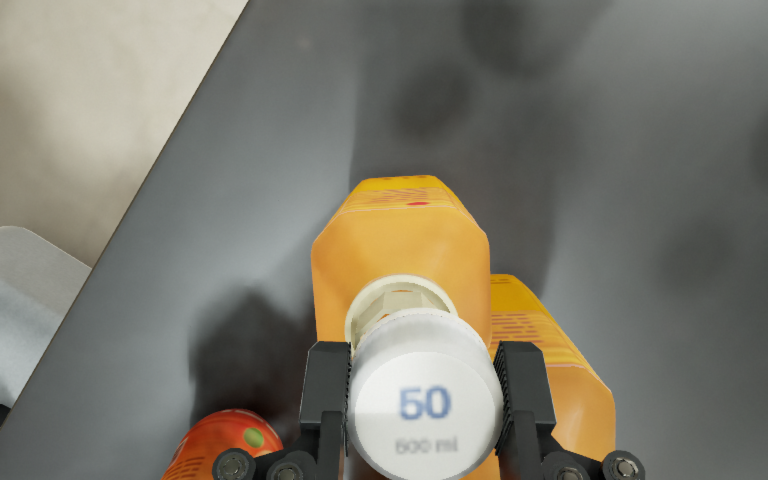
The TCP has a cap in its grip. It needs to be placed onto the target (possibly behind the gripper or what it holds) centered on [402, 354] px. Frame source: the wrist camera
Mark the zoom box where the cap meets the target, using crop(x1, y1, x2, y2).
crop(320, 250, 550, 480)
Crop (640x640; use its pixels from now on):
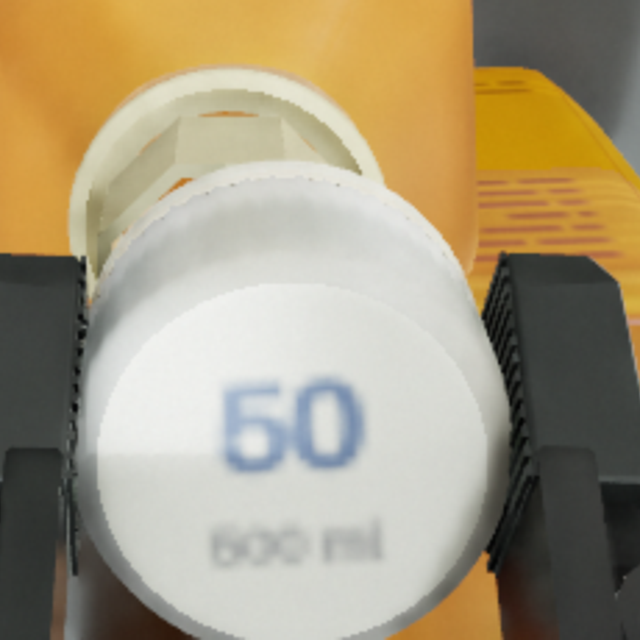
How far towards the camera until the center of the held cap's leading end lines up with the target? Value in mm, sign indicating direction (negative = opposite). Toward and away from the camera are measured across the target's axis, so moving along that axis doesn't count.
-2.2
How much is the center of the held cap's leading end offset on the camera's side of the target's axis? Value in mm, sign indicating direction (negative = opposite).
2.2
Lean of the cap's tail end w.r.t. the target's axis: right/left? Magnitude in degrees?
0 degrees
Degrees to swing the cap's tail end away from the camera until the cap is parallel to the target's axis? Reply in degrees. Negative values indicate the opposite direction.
-1
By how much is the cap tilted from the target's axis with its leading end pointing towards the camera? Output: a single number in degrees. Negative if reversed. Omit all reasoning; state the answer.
1
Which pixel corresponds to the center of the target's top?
[229, 290]
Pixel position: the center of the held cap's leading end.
[281, 347]
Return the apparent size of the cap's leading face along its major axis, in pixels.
393 px
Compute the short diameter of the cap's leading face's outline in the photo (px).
366 px
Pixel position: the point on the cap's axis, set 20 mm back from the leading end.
[291, 462]
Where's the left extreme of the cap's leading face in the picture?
[85, 354]
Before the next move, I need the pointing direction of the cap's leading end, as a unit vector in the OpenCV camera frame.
[0.02, -0.19, 0.98]
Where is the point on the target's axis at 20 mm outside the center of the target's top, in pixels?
[230, 378]
